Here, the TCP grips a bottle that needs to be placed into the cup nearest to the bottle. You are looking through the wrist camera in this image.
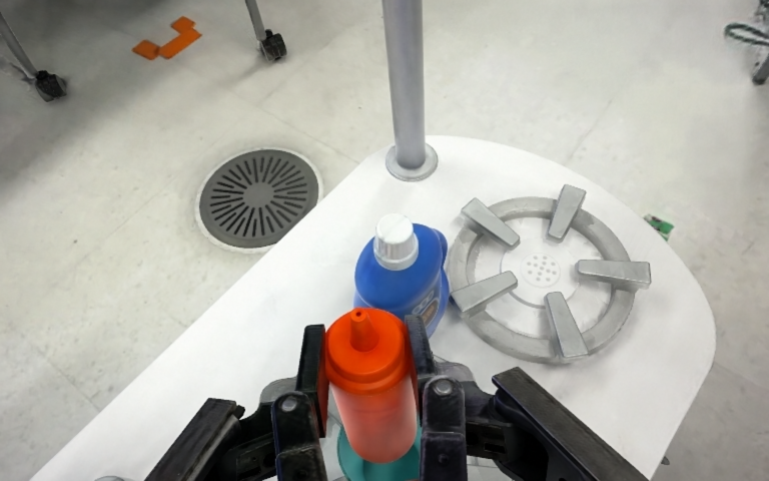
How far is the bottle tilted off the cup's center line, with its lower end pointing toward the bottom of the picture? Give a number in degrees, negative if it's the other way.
7

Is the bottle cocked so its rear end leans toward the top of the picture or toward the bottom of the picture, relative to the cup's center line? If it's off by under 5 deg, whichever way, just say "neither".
up

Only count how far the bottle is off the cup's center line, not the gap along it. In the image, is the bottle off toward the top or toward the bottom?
Top

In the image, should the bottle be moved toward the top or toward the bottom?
Bottom
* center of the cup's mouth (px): (385, 444)
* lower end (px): (381, 427)
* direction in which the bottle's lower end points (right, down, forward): [0.06, 0.62, 0.78]
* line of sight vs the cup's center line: 11 deg
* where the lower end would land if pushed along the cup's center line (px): (382, 428)
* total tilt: 7 deg
